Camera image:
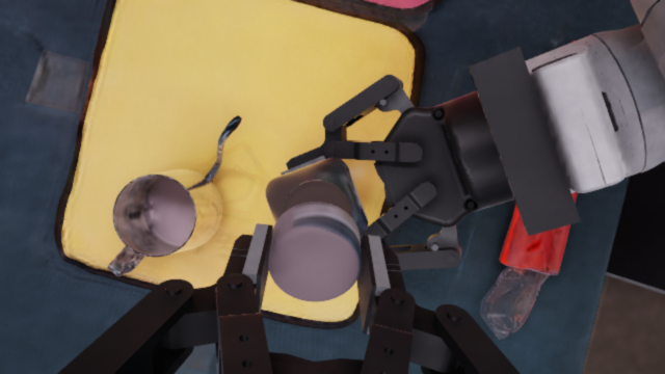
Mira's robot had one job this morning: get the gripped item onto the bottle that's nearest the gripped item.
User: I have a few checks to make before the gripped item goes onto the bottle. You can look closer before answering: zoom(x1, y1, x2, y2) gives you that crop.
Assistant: zoom(230, 150, 400, 320)
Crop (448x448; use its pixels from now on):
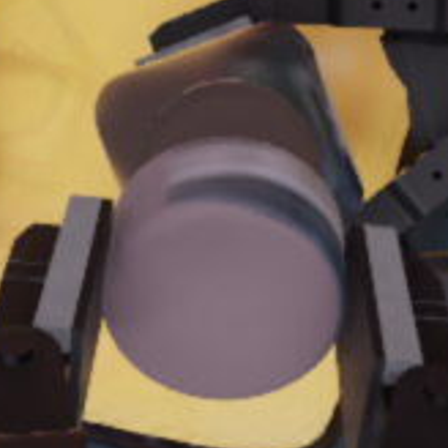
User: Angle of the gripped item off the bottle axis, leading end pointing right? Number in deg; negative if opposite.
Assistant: +1
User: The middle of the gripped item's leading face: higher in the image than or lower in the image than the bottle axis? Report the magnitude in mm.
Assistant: Lower, 8.2 mm
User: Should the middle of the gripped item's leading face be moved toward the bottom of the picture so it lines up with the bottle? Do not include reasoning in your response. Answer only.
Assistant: No
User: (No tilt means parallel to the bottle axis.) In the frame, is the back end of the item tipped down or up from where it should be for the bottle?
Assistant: down
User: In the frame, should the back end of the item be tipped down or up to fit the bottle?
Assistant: up
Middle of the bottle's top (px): [229, 179]
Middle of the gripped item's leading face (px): [227, 237]
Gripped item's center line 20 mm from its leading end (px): [223, 307]
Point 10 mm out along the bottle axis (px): [229, 183]
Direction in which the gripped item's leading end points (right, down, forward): [0.00, -0.45, 0.89]
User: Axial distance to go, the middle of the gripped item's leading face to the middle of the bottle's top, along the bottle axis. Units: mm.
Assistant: Unclear from nearly end-on: roughly 2 to 27 mm. A look from the side would settle it.
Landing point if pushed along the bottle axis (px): [228, 223]
